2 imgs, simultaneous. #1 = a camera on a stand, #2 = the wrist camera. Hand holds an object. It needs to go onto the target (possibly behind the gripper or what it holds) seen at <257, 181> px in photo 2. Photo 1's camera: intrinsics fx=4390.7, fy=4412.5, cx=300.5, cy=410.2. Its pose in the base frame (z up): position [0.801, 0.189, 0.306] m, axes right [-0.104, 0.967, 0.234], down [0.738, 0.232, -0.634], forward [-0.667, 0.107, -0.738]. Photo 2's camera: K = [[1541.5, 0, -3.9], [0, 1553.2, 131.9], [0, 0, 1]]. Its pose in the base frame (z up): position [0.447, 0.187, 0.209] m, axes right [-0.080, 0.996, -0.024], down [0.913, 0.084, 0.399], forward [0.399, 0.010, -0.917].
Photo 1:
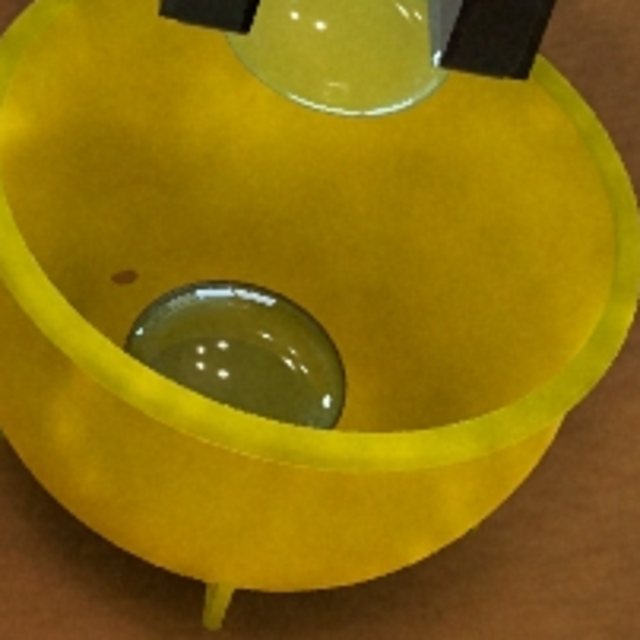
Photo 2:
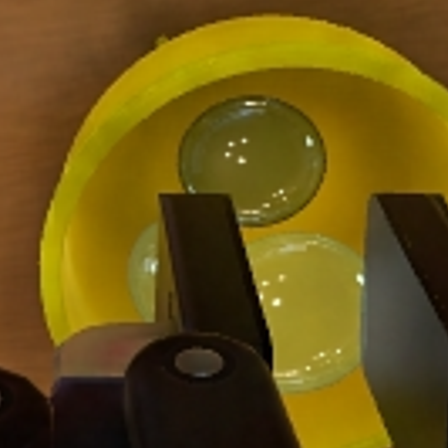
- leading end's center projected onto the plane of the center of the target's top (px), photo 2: (248, 170)
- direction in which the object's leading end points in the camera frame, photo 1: [-0.25, 0.60, 0.76]
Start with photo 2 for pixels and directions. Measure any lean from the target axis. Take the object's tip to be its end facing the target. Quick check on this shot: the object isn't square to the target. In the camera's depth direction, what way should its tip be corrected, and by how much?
Away from the camera, 2°
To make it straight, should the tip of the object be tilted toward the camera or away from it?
The tip should be tilted 2° away from the camera.
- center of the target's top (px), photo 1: (249, 330)
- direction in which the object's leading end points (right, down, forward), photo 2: [0.01, -0.44, 0.90]
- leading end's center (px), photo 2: (287, 301)
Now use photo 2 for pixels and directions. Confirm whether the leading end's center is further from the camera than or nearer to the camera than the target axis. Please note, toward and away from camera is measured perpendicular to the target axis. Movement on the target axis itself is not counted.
nearer
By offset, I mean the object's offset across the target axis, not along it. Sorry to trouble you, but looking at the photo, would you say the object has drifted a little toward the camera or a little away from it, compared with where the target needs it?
toward
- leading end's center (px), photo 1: (331, 38)
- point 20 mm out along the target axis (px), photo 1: (302, 179)
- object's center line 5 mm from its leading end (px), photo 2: (294, 325)
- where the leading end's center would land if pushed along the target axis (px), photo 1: (237, 314)
